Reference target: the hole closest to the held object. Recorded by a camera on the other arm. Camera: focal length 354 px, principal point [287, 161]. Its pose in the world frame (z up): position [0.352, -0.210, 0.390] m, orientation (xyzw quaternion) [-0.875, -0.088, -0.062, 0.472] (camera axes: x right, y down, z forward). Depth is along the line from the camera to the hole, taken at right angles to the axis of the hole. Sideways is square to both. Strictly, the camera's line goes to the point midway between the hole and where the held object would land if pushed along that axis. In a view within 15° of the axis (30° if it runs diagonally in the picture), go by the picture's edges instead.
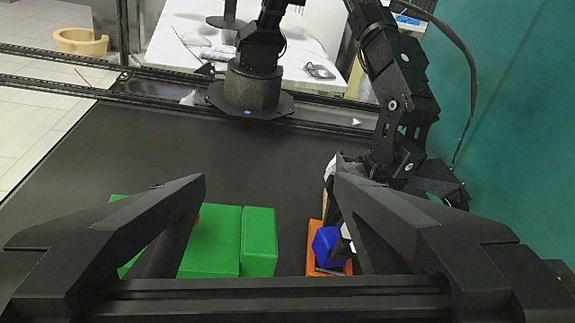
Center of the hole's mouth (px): [330, 259]
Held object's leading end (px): [327, 256]
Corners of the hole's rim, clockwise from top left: [315, 241], [345, 247], [346, 278], [314, 271]
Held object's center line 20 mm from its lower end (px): [331, 246]
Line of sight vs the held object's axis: 44 deg
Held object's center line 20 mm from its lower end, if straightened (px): [331, 246]
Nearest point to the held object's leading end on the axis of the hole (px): [331, 256]
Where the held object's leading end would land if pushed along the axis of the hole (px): [326, 258]
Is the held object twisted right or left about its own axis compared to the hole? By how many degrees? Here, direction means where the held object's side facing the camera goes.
22 deg right
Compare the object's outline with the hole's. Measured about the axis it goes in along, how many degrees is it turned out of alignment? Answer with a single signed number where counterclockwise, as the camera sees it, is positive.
+22 degrees
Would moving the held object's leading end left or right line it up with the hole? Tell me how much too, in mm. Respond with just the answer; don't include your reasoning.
5.3 mm right
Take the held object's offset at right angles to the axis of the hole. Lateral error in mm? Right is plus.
-5.3 mm
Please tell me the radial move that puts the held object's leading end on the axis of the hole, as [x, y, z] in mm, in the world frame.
[5.7, 0.9, 0.0]
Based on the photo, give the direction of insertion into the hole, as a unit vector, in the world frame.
[0.00, 0.00, -1.00]
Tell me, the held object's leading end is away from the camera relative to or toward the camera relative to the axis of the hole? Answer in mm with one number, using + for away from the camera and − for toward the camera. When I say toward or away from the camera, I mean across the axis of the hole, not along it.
-2.4
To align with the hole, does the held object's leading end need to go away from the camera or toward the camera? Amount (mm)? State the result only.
2.4 mm away
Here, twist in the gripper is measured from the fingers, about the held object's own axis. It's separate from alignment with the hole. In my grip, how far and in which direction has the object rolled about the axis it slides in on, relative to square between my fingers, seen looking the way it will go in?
11° counterclockwise
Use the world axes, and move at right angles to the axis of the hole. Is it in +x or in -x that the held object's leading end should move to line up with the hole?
+x
